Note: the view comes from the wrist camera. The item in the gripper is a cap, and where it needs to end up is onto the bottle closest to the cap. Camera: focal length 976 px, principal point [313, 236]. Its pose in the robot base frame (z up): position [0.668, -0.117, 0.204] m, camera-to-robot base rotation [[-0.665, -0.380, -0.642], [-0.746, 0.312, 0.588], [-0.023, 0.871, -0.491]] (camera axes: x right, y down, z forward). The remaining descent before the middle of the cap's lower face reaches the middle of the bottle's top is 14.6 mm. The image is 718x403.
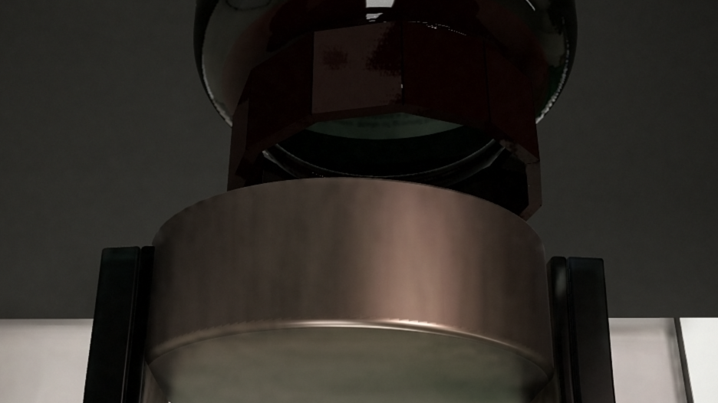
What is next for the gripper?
Tilt the cap's tail end 6° closer to the camera, pivoting on its leading end. Shift the cap 6 mm right and 7 mm farther from the camera. Then slide it straight on.
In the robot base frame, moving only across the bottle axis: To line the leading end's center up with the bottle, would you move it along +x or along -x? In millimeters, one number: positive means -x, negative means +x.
9
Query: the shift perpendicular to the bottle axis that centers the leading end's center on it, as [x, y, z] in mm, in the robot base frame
[-8.9, -0.1, 0.0]
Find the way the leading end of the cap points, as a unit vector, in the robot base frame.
[0.08, -0.07, -0.99]
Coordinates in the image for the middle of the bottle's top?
[385, 200]
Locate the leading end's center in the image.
[346, 263]
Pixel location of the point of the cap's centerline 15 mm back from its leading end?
[345, 366]
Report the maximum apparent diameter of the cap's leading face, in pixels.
393 px
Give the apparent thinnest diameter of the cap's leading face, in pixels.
147 px
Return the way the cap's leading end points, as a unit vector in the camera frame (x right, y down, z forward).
[0.02, -0.92, 0.39]
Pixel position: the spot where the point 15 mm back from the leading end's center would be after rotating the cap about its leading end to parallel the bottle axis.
[345, 363]
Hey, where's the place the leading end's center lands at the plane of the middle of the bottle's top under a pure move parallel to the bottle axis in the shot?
[347, 175]
